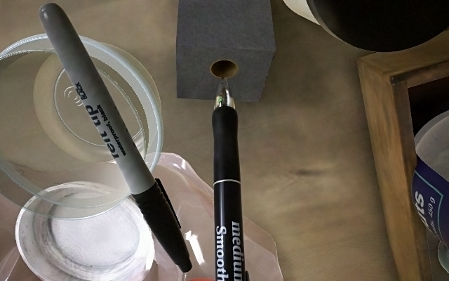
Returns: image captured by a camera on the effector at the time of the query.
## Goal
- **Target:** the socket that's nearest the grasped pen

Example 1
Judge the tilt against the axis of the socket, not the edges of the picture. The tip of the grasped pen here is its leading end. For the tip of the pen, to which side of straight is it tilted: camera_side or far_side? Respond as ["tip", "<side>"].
["tip", "camera_side"]
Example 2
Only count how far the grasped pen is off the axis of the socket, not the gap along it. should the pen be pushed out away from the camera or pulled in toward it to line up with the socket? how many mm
pushed out away from the camera, 2.8 mm
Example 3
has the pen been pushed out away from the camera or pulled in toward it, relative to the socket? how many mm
pulled in toward the camera, 2.8 mm
